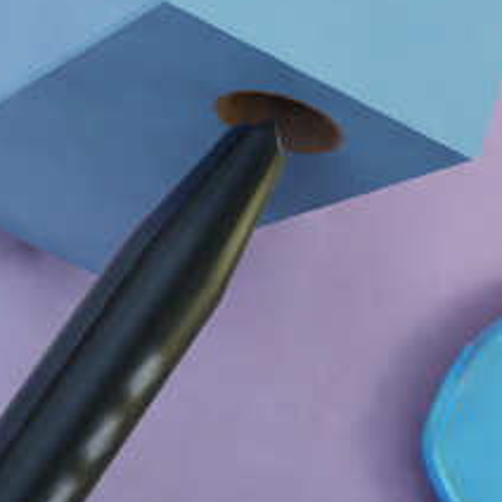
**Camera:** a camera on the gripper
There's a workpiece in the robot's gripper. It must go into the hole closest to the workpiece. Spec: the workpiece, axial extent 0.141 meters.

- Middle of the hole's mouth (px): (277, 122)
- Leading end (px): (274, 120)
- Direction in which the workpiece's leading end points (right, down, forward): [0.57, -0.81, 0.13]
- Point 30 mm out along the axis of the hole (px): (177, 417)
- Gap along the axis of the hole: 2.3 mm
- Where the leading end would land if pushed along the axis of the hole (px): (282, 98)
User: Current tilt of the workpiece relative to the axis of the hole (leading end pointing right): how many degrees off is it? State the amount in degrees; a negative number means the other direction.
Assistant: 15.0
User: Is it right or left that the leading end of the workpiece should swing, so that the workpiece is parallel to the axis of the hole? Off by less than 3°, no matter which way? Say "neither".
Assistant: Left
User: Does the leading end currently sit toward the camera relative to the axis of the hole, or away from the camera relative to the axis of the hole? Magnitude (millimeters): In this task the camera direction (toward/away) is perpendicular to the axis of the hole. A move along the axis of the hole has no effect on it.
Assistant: Toward, 5.9 mm
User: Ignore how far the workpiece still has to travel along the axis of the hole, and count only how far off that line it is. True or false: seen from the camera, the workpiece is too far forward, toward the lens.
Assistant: True
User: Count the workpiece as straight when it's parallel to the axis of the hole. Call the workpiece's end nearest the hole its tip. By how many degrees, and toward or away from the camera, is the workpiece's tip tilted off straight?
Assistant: 4.1 degrees, toward the camera.
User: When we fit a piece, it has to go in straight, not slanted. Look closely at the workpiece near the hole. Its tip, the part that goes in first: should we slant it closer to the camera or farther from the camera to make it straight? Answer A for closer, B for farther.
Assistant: B
